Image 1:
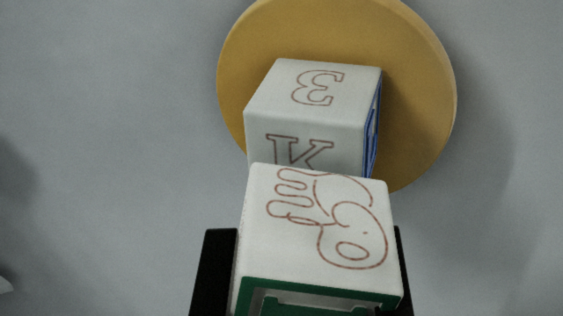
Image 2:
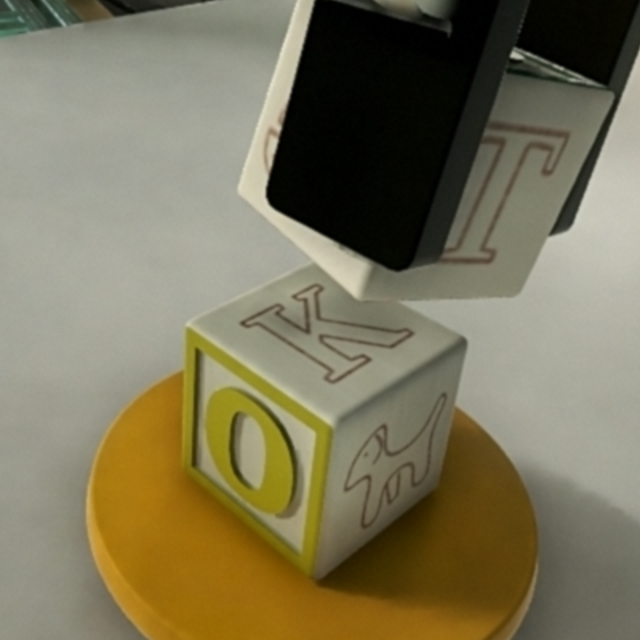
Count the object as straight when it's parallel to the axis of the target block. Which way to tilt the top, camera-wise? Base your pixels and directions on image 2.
Toward the camera.
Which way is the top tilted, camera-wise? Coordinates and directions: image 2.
Away from the camera.
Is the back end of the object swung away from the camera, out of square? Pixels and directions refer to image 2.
Yes
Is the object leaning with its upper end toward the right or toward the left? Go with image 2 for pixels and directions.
Its upper end is leaning toward the right.
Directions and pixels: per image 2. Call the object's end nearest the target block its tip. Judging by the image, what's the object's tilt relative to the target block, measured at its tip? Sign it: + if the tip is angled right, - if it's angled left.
-13°
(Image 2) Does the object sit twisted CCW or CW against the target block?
It sits twisted 13° CW.
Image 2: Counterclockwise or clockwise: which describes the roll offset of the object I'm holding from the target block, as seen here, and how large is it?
Clockwise, 13°.
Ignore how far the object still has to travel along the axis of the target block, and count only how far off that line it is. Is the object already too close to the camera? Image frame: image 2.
No
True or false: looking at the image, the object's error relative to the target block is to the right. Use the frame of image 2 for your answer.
True
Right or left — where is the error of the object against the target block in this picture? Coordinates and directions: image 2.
Right
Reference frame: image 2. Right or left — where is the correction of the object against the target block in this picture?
Left
